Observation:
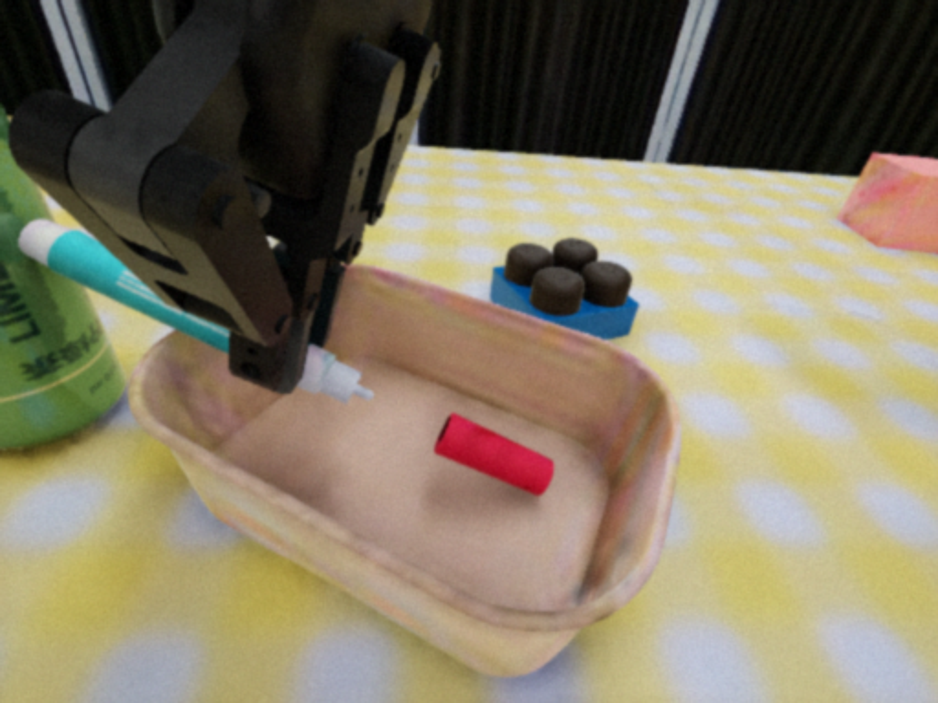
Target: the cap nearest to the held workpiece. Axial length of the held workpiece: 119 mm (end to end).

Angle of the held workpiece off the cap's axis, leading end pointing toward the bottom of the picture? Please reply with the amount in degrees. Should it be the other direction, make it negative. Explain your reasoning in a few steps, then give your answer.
Leading end at (373, 397)
50 mm back along its center line: (240, 333)
If it were straight, that would be at (240, 336)
The difference has a component of 2.7 px toward the top of the picture
At about 2.96 px/mm, that's 2.7 / 2.96 = 0.9 mm
Its tail end leans asin(0.9 / 50) = 1° that way, so its leading end points toward the bottom of the picture
=> 1
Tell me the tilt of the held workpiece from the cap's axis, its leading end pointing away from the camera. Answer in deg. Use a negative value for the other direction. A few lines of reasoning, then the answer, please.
Leading end at (373, 397)
50 mm back along its center line: (240, 333)
If it were straight, that would be at (240, 336)
The difference has a component of 1.5 px nearer to the camera
At about 0.94 px/mm, that's 1.5 / 0.94 = 1.6 mm
Its tail end leans asin(1.6 / 50) = 2° that way, so its leading end points further from the camera
=> 2
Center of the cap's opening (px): (443, 432)
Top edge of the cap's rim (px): (450, 415)
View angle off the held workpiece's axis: 90°
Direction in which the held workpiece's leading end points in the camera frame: [0.88, 0.45, 0.14]
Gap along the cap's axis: 28.2 mm
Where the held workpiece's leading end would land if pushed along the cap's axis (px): (444, 430)
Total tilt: 2°
